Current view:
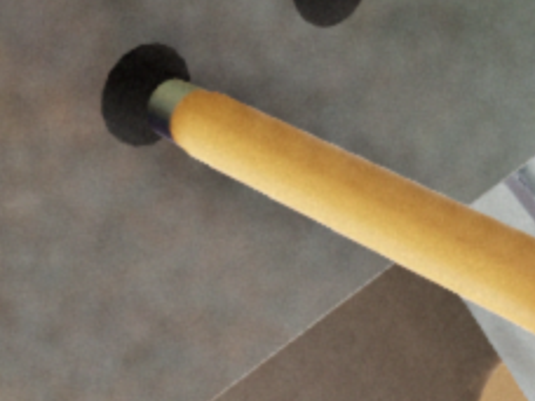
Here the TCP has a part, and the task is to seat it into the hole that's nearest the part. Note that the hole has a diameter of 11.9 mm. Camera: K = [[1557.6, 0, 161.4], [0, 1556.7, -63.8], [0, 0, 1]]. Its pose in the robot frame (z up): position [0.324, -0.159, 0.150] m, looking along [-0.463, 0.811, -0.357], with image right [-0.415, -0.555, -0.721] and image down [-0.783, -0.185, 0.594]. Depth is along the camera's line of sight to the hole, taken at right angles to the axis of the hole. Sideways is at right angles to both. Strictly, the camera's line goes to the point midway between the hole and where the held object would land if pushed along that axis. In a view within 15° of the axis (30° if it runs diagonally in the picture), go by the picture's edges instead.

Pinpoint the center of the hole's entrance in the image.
[146, 95]
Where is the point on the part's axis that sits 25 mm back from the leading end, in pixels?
[312, 176]
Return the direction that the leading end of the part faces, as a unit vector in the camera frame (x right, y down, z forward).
[-0.59, -0.21, 0.78]
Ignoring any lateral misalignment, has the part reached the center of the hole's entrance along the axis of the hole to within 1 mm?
Yes
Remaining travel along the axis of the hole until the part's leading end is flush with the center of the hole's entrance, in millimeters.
0.6 mm
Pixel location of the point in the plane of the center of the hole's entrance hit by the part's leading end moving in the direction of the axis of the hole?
[161, 102]
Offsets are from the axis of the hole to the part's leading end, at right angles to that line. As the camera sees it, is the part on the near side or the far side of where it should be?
the far side
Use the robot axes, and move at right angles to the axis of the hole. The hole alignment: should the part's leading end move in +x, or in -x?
+x
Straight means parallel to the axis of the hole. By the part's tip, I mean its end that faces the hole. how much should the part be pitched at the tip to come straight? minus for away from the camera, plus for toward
-3°
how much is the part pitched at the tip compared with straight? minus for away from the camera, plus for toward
+3°
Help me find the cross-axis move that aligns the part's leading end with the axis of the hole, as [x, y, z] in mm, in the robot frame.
[2.0, 0.0, 1.0]
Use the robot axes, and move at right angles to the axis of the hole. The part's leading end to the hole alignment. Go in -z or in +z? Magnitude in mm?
1.0 mm +z
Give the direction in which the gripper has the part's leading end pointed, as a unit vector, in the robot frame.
[0.05, 1.00, 0.03]
